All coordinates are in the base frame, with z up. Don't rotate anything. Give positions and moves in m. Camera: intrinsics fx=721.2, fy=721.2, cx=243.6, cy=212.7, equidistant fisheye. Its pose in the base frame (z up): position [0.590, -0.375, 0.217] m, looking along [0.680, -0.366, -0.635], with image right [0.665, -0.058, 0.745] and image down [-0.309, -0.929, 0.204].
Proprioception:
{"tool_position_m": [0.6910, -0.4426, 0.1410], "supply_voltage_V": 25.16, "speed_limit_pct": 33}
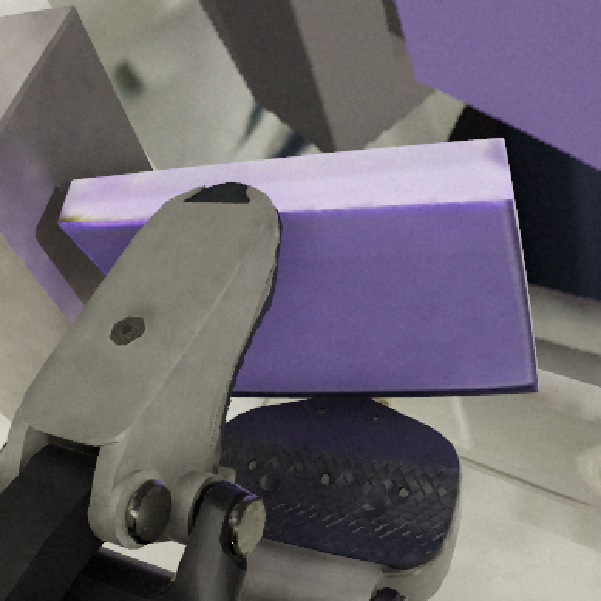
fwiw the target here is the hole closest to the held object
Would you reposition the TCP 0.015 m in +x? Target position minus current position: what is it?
[0.0150, 0.0000, 0.0000]

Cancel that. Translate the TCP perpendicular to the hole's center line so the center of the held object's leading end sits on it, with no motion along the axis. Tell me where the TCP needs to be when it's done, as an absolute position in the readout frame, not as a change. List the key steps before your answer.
Now at [0.6910, -0.4426, 0.1410]
Move by [-0.0019, -0.0026, 0.0010]
x: 0.6910 - 0.0019 = 0.6891
y: -0.4426 - 0.0026 = -0.4452
z: 0.1410 + 0.0010 = 0.1420
=> [0.6891, -0.4452, 0.1420]

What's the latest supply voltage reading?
25.16 V
